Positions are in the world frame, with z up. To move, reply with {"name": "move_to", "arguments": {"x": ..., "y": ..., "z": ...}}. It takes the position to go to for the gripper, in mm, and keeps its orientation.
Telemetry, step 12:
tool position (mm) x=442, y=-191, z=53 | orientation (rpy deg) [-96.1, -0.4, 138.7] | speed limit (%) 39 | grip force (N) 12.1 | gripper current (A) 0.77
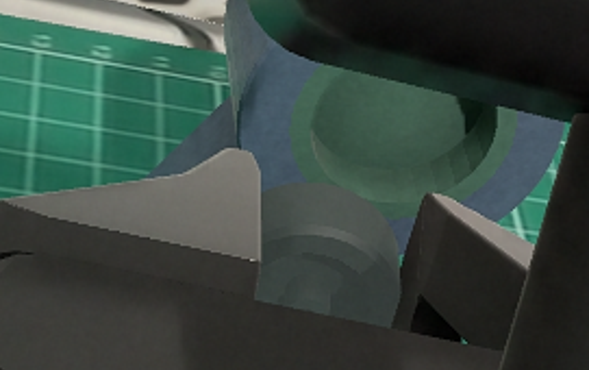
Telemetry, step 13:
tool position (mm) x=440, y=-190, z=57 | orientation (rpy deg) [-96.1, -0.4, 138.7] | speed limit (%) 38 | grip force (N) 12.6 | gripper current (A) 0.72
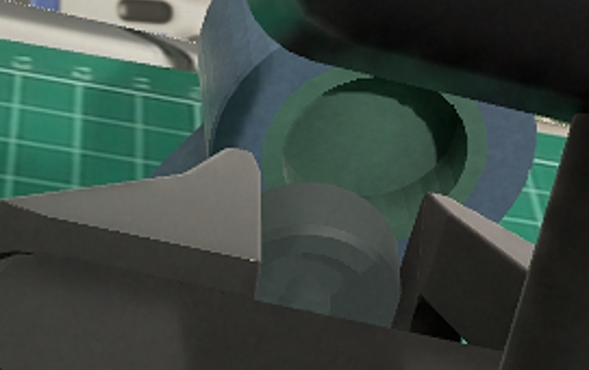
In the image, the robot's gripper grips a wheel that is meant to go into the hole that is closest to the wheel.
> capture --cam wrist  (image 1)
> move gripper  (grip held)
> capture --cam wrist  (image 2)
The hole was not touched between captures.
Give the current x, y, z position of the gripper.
x=440, y=-190, z=57

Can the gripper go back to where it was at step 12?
{"name": "move_to", "arguments": {"x": 442, "y": -191, "z": 53}}
